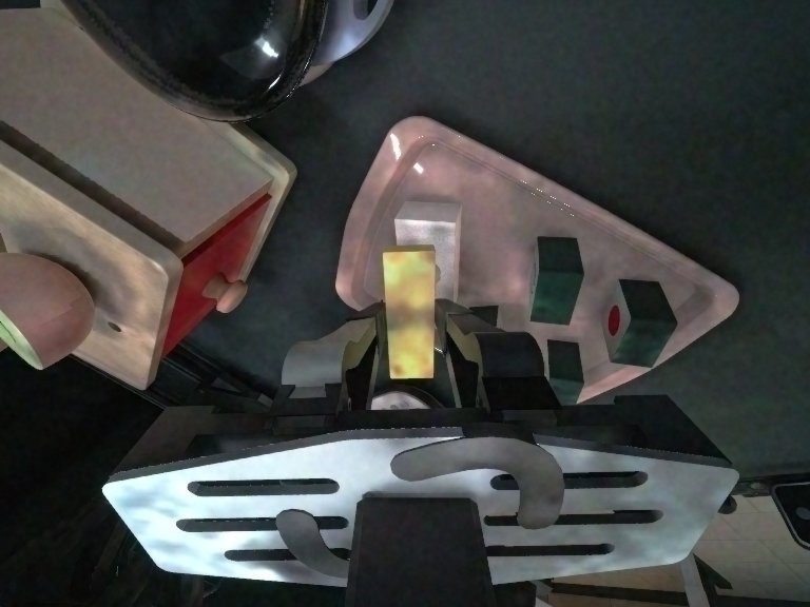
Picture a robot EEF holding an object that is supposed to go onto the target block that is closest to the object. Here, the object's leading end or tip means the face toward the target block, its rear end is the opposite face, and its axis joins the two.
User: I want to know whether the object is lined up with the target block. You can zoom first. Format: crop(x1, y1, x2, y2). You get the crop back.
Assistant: crop(320, 240, 530, 450)
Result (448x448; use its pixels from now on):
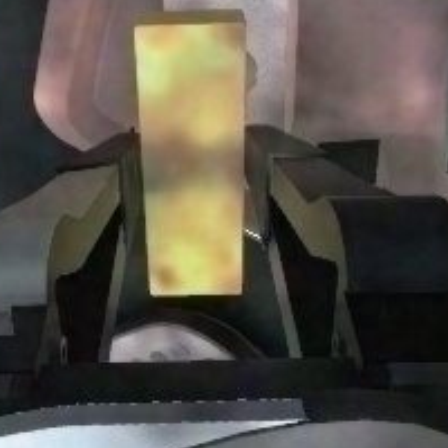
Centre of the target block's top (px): (224, 71)
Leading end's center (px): (193, 154)
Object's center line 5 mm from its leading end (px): (193, 164)
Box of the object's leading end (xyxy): [136, 8, 243, 273]
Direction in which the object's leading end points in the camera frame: [0.01, -0.48, 0.88]
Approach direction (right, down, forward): [0.26, -0.65, 0.72]
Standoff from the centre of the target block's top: 35.9 mm
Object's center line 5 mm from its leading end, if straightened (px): (188, 167)
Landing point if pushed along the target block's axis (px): (223, 70)
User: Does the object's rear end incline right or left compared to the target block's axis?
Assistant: Right
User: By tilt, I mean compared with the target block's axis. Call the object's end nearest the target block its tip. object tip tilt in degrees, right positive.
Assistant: -10
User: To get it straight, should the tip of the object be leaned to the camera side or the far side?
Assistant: Lean it 17° to the camera side.
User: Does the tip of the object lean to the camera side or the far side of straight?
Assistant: It leans to the far side, by 17°.
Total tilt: 20°
